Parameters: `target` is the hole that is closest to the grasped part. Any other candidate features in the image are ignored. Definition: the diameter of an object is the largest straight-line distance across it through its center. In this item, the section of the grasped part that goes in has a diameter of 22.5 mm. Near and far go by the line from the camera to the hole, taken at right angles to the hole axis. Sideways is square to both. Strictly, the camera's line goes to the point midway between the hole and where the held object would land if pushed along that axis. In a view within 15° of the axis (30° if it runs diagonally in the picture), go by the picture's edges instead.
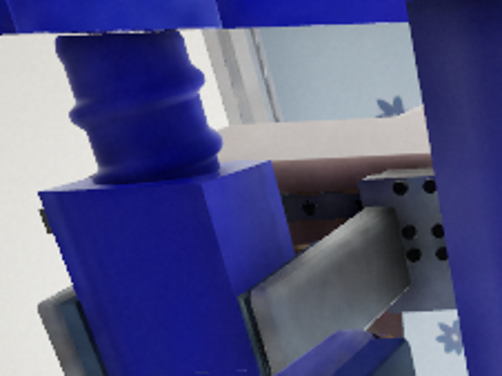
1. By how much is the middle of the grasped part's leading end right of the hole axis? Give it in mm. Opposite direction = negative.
-1.1
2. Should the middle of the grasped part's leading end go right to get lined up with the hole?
Yes
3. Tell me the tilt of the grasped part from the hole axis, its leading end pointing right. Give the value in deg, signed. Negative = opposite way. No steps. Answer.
-1
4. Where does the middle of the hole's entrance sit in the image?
(125, 30)
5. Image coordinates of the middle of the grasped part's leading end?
(118, 33)
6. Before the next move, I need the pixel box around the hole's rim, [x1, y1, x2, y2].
[44, 28, 200, 33]
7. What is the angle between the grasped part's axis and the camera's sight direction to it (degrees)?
90°
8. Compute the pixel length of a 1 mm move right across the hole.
6.3
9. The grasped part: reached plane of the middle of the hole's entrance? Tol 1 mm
Yes
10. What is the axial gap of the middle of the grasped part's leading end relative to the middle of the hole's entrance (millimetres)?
0.5 mm
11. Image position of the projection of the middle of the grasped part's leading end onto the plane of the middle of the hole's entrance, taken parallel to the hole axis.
(118, 30)
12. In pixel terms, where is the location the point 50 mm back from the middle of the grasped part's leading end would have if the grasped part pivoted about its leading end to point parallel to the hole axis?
(197, 293)
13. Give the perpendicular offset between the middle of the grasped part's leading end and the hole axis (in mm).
1.8 mm
